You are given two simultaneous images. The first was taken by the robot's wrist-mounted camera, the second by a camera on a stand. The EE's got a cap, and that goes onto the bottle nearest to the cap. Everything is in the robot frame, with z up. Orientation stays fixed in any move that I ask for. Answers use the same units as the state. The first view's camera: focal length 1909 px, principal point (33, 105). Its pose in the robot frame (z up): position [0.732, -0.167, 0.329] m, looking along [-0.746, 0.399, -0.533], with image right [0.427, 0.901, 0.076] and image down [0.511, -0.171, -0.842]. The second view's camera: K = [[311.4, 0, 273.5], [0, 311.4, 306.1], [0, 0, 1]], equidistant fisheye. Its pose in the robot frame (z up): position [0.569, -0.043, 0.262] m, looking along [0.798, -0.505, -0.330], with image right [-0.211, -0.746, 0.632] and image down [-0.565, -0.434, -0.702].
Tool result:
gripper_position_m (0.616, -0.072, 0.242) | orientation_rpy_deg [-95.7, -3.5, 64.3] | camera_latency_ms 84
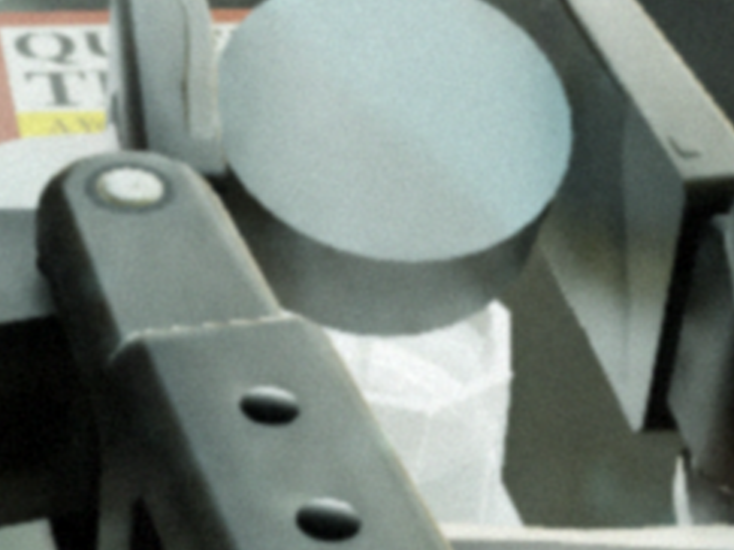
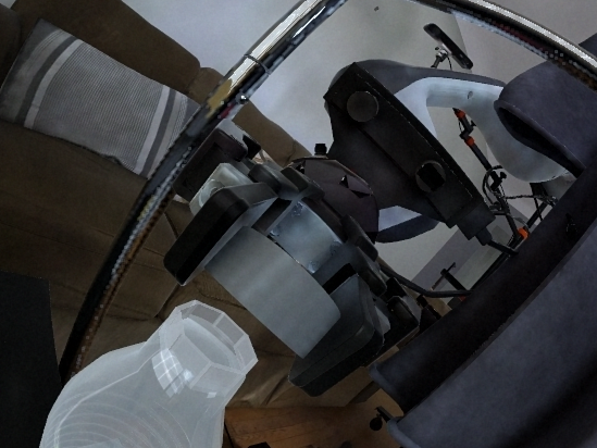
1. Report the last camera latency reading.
84 ms
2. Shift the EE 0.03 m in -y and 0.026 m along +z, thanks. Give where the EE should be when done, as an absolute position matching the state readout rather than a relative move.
(0.616, -0.102, 0.268)
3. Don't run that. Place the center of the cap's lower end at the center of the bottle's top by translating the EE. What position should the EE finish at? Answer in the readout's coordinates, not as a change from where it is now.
(0.620, -0.071, 0.230)
